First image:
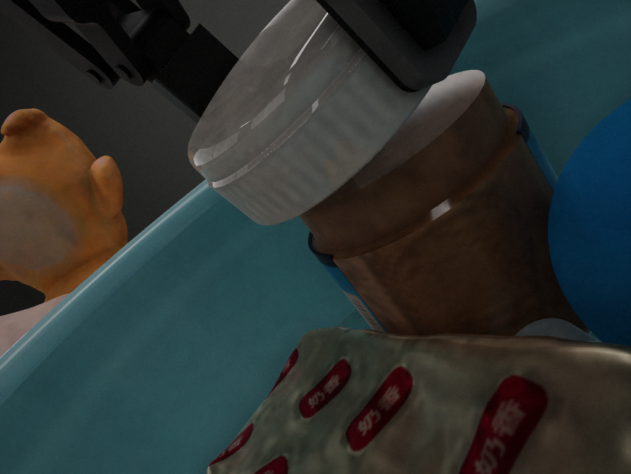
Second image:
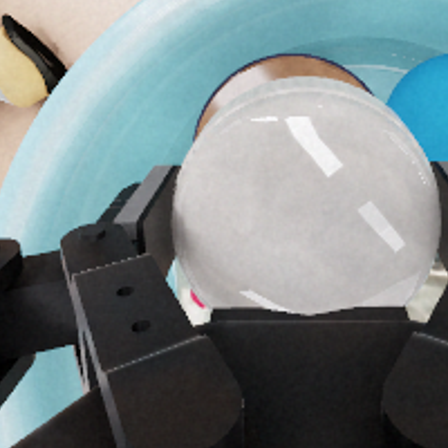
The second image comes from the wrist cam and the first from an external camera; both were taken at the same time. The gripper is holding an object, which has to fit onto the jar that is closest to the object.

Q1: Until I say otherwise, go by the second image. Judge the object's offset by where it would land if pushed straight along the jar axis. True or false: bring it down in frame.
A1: False
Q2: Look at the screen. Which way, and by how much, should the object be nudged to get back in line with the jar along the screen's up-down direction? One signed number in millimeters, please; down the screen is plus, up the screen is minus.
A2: -9.1 mm
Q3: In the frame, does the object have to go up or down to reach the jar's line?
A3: It has to go up in the frame.
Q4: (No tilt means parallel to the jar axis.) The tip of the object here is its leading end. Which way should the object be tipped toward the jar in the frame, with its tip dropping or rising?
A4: dropping
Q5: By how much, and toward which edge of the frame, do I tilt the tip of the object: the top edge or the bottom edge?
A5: 13° toward the bottom edge
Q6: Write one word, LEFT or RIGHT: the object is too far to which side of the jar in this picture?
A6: RIGHT
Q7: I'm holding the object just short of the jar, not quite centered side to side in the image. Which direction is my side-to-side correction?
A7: Leftward.
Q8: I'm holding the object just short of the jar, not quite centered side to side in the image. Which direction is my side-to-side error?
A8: Rightward.
